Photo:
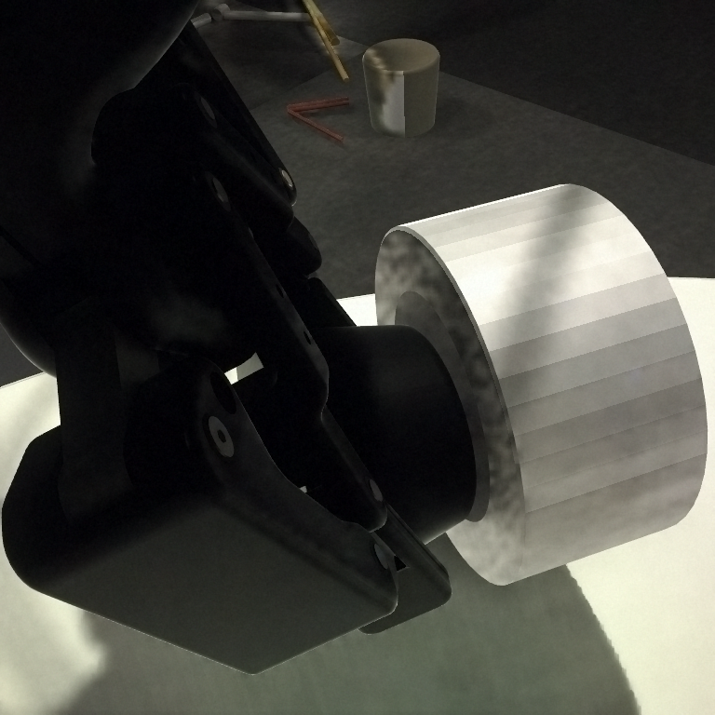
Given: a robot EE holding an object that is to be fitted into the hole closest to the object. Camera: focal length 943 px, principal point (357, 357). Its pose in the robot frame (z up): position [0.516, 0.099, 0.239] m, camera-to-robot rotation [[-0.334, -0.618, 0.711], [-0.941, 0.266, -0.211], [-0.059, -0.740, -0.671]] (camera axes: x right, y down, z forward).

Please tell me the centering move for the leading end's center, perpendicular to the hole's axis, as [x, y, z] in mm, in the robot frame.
[7.3, 0.0, -3.6]
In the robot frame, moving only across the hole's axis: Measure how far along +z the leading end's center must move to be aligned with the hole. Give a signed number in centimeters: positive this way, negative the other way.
-0.36
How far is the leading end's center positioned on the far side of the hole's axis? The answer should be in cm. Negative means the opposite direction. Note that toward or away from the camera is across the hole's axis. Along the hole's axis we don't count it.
-0.76
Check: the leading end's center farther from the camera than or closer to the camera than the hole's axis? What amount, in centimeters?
closer, 0.76 cm
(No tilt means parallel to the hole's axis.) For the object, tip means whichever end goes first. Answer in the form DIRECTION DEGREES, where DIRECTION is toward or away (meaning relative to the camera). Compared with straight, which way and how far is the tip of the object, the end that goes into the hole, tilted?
away 3
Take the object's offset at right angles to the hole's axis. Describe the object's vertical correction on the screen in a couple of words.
Move it up
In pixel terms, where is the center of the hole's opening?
(438, 406)
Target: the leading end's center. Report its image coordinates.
(431, 421)
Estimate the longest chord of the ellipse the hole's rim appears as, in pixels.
241 px
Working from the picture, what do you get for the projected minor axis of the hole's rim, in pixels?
67 px
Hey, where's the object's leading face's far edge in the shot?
(403, 429)
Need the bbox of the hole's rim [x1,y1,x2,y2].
[394, 291, 489, 521]
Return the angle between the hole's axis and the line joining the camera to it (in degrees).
74 degrees
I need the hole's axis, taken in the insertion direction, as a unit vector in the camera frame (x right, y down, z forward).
[0.94, -0.27, 0.21]
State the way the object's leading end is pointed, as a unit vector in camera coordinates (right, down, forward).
[0.93, -0.26, 0.26]
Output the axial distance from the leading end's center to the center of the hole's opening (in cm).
0.47 cm
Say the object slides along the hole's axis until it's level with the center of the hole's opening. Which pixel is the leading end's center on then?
(450, 416)
